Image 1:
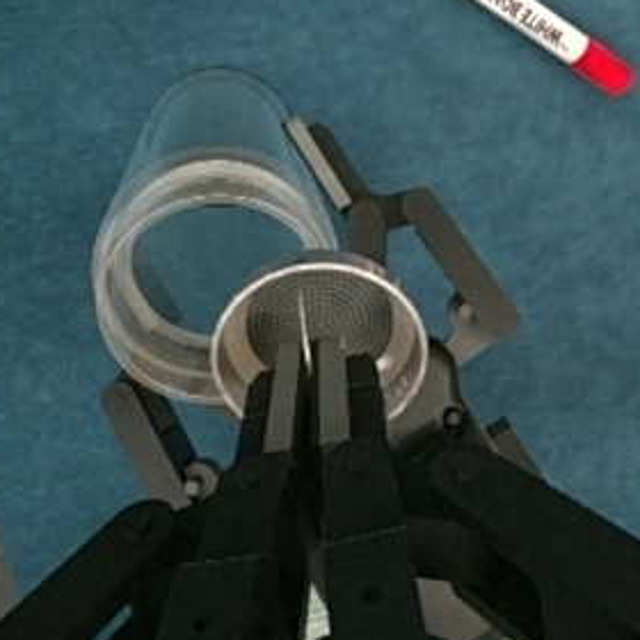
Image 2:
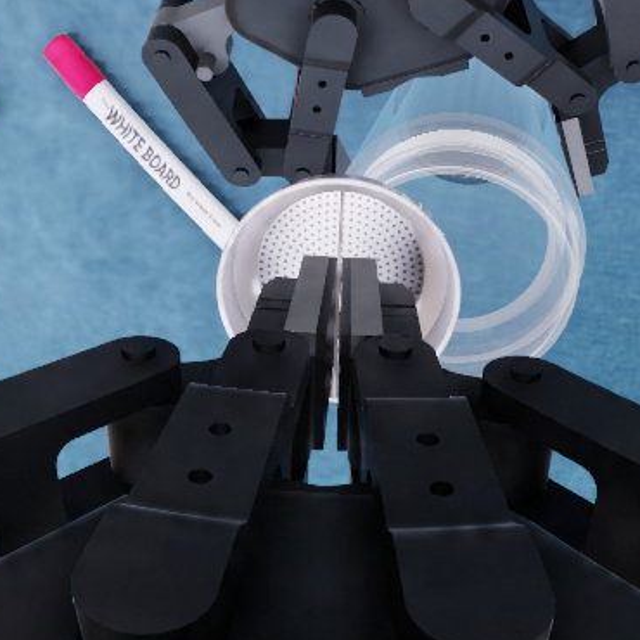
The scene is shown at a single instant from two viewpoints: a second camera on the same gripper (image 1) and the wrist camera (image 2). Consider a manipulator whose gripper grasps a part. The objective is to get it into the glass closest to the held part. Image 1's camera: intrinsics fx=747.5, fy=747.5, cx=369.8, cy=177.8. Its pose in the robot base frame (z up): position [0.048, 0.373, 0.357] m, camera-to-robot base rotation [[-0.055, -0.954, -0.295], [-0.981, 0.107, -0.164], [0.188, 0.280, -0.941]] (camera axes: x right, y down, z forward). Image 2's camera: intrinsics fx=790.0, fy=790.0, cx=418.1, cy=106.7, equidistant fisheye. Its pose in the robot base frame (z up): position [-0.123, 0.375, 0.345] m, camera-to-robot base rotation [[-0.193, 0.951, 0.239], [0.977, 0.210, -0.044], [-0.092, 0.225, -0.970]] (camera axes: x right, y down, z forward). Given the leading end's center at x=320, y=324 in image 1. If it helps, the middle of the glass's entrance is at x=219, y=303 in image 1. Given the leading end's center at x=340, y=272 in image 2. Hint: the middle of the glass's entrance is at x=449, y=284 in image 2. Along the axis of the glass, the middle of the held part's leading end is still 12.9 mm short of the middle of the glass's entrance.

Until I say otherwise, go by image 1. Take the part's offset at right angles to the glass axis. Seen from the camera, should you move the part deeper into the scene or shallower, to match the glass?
Shallower
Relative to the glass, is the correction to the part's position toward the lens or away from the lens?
Toward the lens
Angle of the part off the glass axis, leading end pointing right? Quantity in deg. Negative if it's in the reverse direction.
7
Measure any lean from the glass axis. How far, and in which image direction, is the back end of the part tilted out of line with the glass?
7° to the left
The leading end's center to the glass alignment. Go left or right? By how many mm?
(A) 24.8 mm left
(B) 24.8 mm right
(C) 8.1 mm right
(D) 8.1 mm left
A
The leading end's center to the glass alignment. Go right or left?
Left
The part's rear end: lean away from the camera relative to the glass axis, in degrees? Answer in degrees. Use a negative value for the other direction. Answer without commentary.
6
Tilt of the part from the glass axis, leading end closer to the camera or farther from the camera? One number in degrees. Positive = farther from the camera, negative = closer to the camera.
-6
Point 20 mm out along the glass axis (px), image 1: x=218, y=340
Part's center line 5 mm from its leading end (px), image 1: x=320, y=335
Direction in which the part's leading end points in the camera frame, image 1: [-0.07, -0.38, 0.92]
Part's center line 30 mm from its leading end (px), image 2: x=334, y=328
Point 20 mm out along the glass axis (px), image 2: x=444, y=324
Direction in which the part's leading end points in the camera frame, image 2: [-0.05, -0.16, 0.99]
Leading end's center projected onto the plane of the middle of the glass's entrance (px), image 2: x=350, y=249
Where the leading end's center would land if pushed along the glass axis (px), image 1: x=314, y=301
